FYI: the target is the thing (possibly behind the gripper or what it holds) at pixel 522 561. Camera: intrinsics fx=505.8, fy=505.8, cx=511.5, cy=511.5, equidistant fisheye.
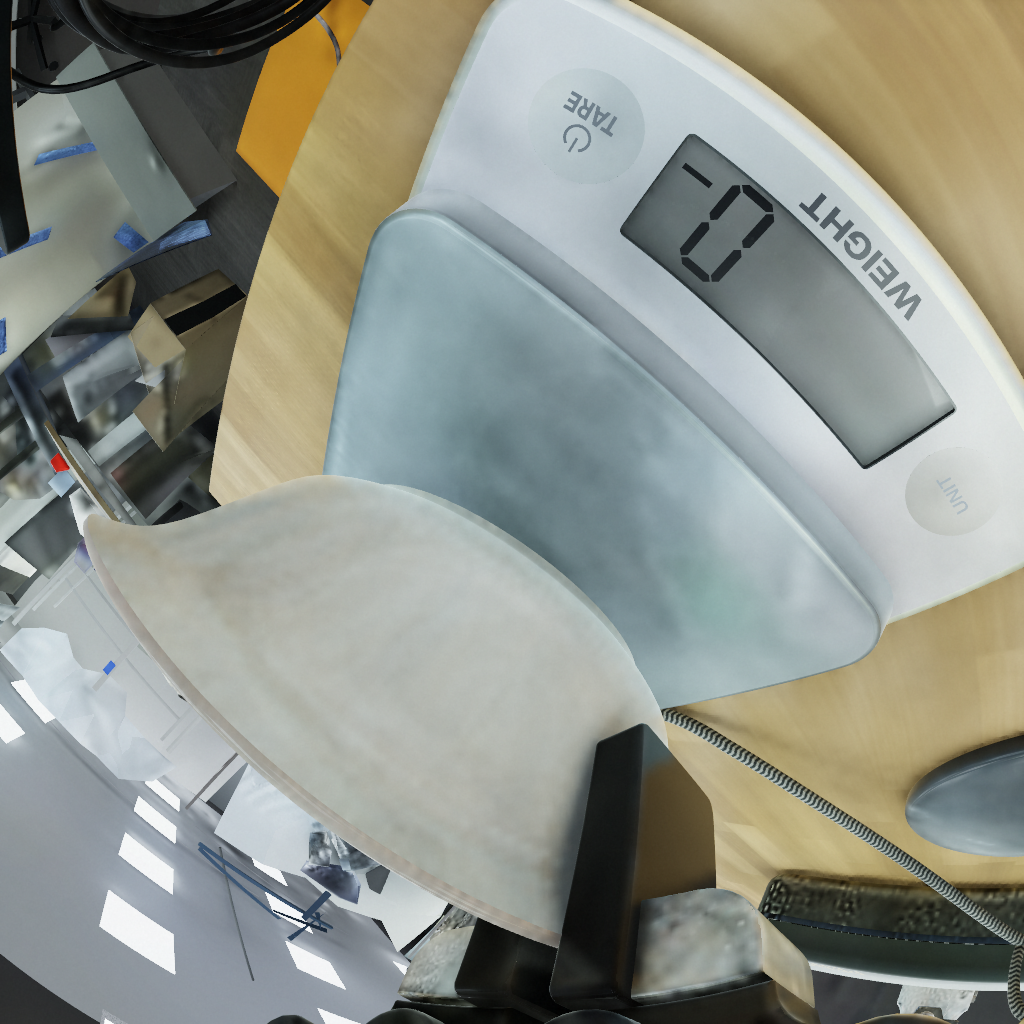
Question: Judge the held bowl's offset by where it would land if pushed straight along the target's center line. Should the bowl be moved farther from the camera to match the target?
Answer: Yes
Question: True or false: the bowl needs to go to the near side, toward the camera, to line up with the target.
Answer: False
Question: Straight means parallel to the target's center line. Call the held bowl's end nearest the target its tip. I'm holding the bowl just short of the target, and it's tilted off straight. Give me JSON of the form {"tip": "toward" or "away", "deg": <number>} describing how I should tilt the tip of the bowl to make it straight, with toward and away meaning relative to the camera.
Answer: {"tip": "away", "deg": 7}
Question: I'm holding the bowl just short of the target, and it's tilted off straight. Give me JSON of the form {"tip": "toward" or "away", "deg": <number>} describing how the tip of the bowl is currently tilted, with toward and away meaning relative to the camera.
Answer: {"tip": "toward", "deg": 7}
